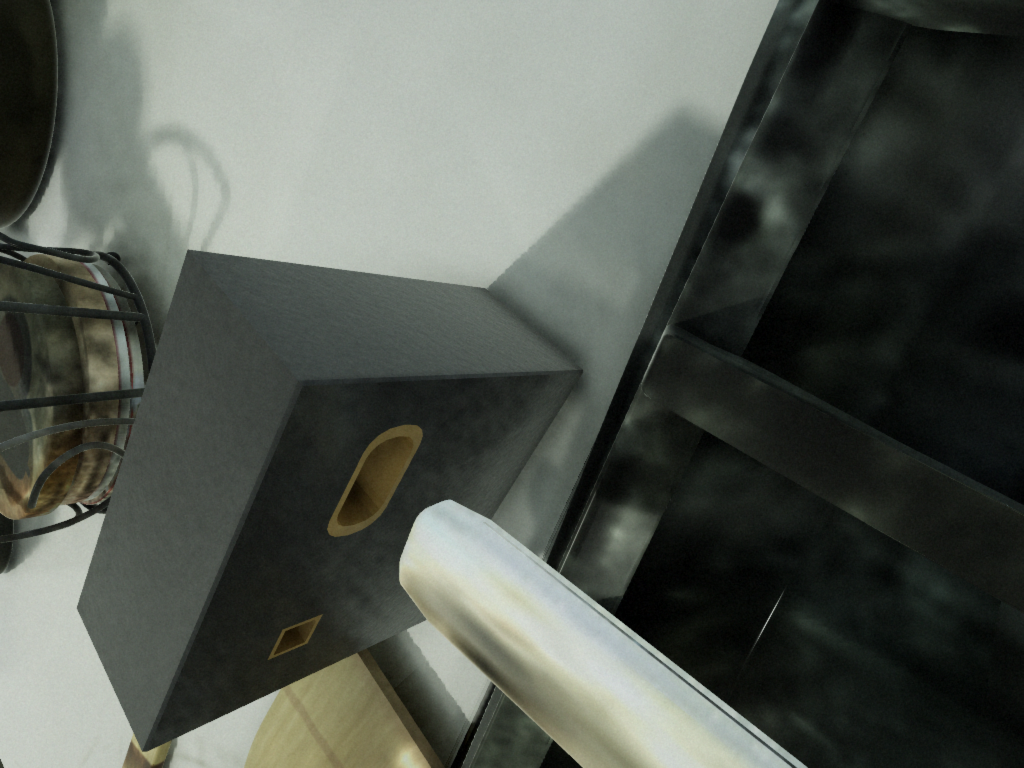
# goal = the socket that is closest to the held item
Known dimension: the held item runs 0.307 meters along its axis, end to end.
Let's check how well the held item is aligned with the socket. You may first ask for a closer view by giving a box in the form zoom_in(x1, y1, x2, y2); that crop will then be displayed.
zoom_in(240, 238, 770, 768)
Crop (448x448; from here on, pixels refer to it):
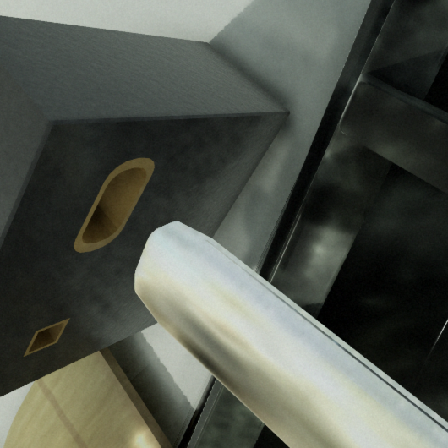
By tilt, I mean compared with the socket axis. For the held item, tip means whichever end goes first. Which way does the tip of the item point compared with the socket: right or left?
Left
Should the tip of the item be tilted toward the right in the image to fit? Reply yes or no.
yes
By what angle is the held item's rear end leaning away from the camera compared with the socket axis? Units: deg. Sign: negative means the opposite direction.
-3
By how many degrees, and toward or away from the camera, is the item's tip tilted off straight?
3 degrees, away from the camera.
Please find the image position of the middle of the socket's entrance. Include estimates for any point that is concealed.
[114, 206]
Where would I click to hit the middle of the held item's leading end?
[150, 251]
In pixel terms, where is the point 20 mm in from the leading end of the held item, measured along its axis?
[228, 317]
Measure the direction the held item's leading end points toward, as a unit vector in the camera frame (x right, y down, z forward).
[-0.75, -0.47, 0.46]
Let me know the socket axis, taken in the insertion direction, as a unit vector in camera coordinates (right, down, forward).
[-0.66, -0.60, 0.46]
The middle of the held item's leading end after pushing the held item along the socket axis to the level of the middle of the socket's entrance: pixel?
[113, 207]
